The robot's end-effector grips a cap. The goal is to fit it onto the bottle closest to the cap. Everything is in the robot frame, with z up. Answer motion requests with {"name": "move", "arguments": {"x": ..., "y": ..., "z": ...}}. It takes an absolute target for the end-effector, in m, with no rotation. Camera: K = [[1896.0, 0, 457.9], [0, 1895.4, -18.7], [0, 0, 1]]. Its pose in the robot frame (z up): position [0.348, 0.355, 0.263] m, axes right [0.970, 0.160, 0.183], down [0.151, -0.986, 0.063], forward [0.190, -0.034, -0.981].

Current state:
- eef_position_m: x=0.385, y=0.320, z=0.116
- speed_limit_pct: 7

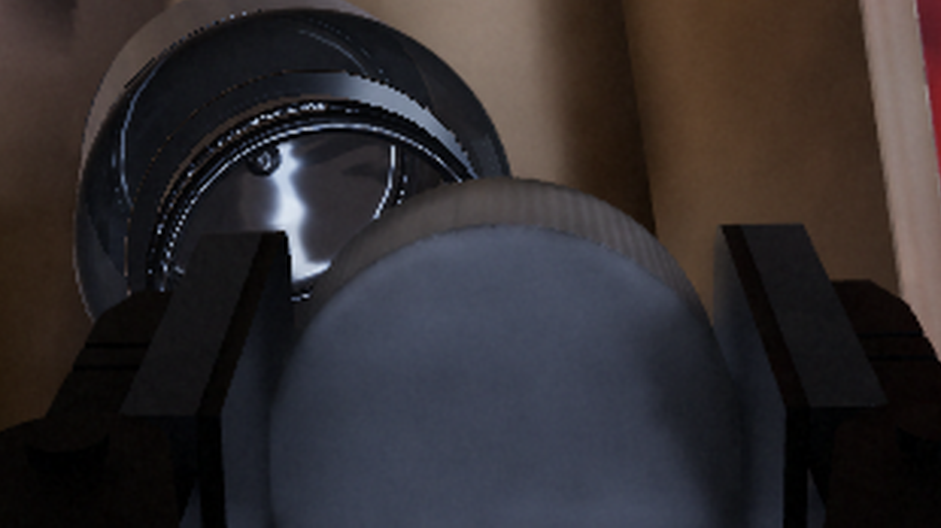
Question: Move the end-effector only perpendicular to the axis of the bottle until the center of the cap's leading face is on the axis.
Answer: {"name": "move", "arguments": {"x": 0.371, "y": 0.324, "z": 0.116}}
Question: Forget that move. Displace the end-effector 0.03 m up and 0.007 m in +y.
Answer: {"name": "move", "arguments": {"x": 0.385, "y": 0.327, "z": 0.146}}
